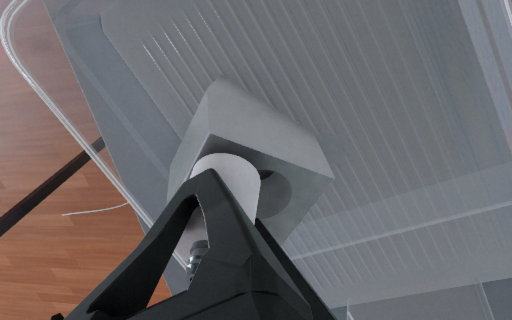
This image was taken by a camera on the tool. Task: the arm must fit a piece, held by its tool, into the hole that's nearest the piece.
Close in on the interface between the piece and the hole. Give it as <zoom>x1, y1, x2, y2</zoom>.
<zoom>110, 20, 370, 280</zoom>
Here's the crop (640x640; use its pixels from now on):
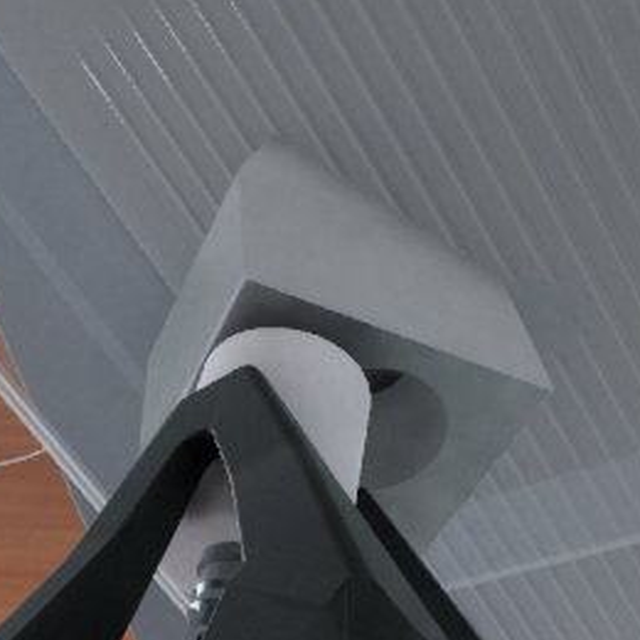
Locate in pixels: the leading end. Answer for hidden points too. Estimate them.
(288, 385)
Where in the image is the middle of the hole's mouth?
(367, 433)
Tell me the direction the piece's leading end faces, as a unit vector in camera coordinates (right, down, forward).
[0.12, -0.69, 0.72]
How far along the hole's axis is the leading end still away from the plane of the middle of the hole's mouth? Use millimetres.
5.2 mm
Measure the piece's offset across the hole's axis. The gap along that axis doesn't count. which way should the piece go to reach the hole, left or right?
right
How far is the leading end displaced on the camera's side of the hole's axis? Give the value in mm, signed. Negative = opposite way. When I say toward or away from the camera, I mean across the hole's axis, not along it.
19.5
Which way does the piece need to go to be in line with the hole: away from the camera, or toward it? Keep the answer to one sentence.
It needs to go away from the camera.
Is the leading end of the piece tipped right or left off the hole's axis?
Right
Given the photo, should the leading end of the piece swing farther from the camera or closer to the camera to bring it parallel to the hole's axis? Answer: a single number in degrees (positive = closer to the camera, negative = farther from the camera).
-6
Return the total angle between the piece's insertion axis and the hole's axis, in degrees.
16°
